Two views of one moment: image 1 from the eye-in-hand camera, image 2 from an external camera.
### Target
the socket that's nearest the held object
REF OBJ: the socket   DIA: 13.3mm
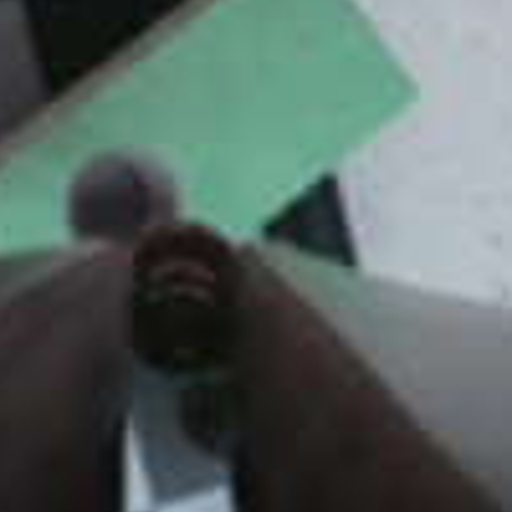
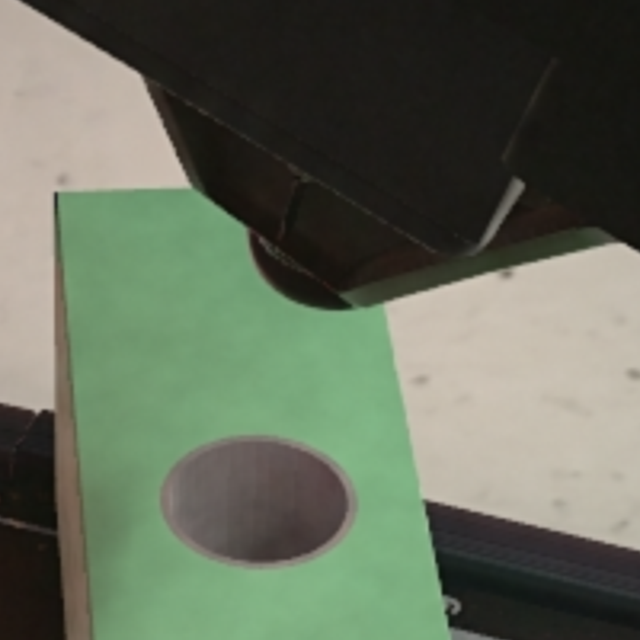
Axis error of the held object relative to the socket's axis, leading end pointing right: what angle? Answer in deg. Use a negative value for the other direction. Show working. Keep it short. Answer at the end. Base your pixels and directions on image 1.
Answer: Leading end at (180, 281)
20 mm back along its center line: (181, 334)
If it were straight, that would be at (248, 314)
The difference has a component of 65.1 px left
At about 12.56 px/mm, that's 65.1 / 12.56 = 5.2 mm
Its tail end leans asin(5.2 / 20) = 15° that way, so its leading end points right
So: 15
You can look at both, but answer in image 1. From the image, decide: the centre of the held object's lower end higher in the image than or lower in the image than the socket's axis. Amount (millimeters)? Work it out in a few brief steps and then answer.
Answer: Leading end at (180, 281), socket at (123, 208)
Gap along the axis ≈ 26.9 mm
Pushed straight in, it lands at (121, 253)
Its miss has a component of 44.6 px down in the image
Scale that way ≈ 8.35 px/mm
Offset = 44.6 / 8.35 = 5.3 mm
So: 5.3 mm lower
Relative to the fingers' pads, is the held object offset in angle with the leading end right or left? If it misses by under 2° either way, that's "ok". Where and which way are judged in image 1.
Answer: ok
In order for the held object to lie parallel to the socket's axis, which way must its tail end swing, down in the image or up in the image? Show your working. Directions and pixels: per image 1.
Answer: Leading end at (180, 281)
20 mm back along its center line: (181, 334)
If it were straight, that would be at (248, 314)
The difference has a component of 19.9 px down in the image
At about 13.07 px/mm, that's 19.9 / 13.07 = 1.5 mm
Its tail end leans asin(1.5 / 20) = 4° that way, so its leading end points up in the image
So: Up
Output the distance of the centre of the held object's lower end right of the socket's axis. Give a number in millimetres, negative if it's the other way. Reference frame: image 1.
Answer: -0.3
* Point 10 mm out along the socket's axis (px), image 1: (142, 214)
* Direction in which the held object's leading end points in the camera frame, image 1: [0.12, -0.04, 0.99]
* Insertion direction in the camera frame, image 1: [-0.15, 0.04, 0.99]
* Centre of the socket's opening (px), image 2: (258, 500)
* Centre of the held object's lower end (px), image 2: (337, 241)
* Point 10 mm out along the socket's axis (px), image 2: (263, 398)
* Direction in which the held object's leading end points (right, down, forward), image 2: [0.05, 0.53, 0.85]
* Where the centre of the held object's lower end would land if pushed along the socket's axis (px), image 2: (318, 530)
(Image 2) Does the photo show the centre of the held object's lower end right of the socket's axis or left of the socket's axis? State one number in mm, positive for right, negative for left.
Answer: 4.5
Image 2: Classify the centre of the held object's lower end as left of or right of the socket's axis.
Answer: Right
